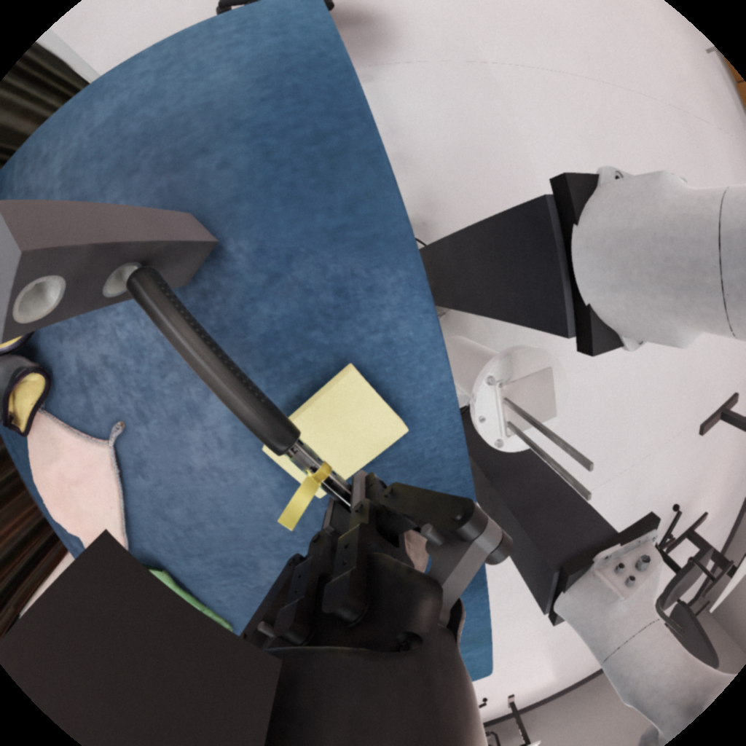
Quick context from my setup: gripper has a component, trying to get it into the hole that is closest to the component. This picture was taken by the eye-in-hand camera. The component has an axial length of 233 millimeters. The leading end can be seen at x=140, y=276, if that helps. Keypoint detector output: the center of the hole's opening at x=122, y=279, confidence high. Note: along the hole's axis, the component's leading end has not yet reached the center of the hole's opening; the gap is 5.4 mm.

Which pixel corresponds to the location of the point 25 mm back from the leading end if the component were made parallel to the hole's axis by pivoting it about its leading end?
x=165, y=305
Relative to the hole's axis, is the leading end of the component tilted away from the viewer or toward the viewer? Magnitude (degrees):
5 degrees away
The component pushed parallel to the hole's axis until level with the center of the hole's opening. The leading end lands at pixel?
x=135, y=271
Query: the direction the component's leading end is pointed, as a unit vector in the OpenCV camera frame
[-0.68, -0.71, -0.15]
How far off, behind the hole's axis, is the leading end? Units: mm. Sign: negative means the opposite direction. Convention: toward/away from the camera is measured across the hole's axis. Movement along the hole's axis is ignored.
4
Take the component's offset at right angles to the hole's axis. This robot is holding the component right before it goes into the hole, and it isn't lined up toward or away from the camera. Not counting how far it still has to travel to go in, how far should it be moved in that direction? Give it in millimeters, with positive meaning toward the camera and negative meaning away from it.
+4 mm
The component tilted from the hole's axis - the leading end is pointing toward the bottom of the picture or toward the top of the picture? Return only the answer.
Up
